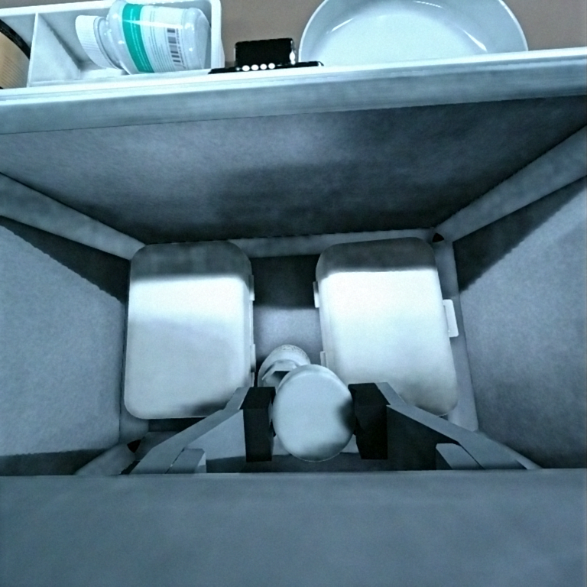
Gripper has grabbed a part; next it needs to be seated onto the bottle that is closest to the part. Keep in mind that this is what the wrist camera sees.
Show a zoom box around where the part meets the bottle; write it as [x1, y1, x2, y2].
[210, 300, 360, 450]
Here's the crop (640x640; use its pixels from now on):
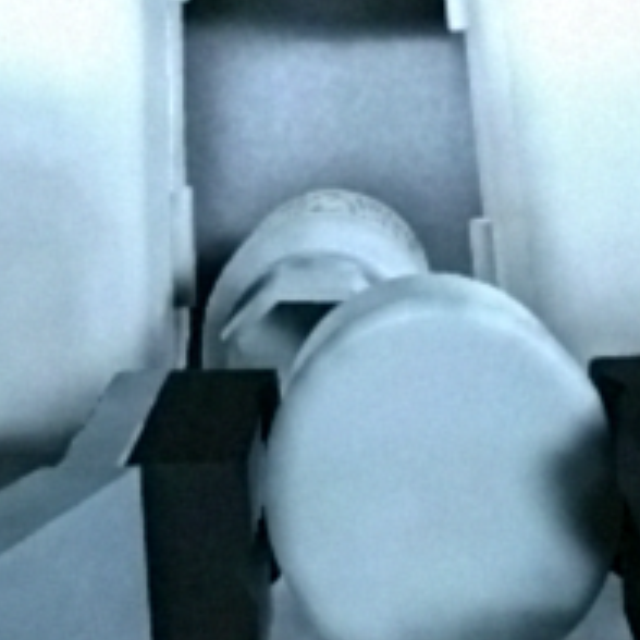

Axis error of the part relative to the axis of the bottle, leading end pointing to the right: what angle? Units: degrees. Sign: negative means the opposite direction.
0
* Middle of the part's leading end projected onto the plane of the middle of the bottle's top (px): [423, 372]
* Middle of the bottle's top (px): [311, 389]
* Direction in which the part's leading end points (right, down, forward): [0.02, 0.19, 0.98]
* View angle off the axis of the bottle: 19 deg
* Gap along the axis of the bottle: 17.6 mm

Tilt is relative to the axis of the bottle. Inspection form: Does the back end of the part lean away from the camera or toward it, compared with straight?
The back end leans 4° toward the camera.

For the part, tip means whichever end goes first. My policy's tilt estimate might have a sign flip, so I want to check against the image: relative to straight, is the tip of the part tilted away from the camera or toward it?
The tip is tilted away from the camera.

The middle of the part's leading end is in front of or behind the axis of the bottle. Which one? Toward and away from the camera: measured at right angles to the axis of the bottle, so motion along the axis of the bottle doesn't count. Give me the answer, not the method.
In front

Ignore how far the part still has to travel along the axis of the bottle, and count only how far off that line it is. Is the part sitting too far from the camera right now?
No
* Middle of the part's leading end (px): [432, 432]
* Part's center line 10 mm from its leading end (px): [439, 470]
